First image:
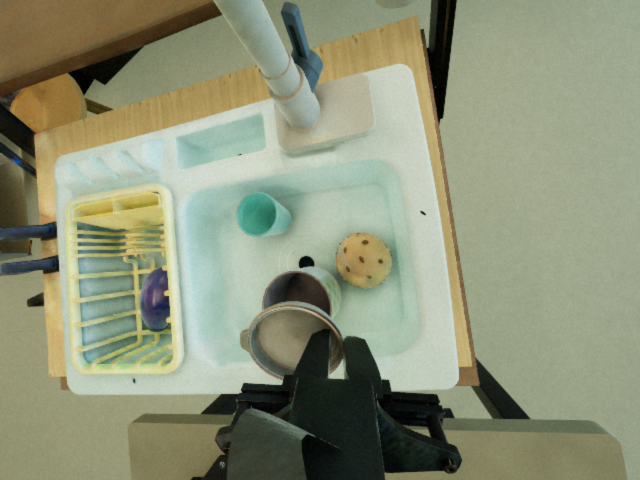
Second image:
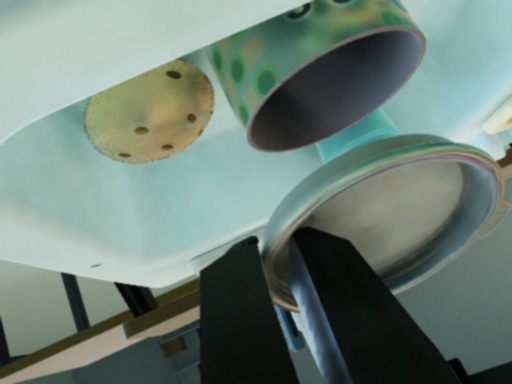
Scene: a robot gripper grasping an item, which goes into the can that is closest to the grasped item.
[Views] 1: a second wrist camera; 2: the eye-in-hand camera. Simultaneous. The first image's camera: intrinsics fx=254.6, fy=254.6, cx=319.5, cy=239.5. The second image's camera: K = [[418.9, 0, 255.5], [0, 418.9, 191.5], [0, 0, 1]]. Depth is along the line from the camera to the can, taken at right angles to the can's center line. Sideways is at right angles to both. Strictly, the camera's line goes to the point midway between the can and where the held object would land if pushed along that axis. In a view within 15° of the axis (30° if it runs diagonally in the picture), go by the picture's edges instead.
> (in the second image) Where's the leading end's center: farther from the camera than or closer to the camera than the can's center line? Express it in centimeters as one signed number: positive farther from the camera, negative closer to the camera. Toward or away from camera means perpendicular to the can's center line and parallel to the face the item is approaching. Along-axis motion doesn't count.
-1.51
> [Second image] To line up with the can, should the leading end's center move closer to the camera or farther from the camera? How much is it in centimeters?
Farther, 1.51 cm
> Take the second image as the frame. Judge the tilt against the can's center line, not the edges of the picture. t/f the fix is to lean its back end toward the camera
false
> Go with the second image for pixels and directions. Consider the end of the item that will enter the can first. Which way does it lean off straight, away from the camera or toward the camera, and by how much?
Away from the camera, 24°
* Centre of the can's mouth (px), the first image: (295, 307)
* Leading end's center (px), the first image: (296, 336)
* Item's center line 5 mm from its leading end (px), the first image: (295, 342)
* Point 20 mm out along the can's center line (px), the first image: (287, 313)
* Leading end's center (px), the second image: (366, 220)
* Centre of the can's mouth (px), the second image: (334, 100)
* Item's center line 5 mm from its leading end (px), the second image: (374, 234)
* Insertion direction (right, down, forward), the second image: [-0.40, -0.87, 0.29]
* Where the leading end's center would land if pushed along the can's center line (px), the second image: (300, 97)
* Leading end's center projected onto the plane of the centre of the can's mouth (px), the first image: (311, 320)
